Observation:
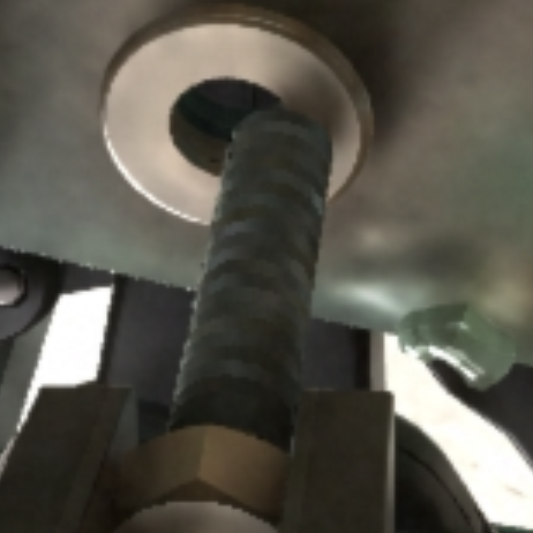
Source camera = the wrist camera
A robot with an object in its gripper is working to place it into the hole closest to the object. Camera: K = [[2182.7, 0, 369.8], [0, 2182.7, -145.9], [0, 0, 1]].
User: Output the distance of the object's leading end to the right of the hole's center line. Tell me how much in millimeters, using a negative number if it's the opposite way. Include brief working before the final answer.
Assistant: Leading end at (281, 144), hole at (232, 128)
Gap along the axis ≈ 0.4 mm
Pushed straight in, it lands at (282, 142)
Its miss has a component of 51.3 px to the right
Scale that way ≈ 11.57 px/mm
Offset = 51.3 / 11.57 = 4.4 mm
Answer: 4.4
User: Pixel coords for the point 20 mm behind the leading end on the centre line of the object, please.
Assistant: (252, 305)
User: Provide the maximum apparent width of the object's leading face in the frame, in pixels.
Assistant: 105
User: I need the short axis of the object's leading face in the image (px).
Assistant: 81
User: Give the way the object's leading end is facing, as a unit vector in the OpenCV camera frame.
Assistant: [0.08, -0.52, 0.85]
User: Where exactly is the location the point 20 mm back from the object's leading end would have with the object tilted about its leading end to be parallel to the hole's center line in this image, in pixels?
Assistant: (250, 304)
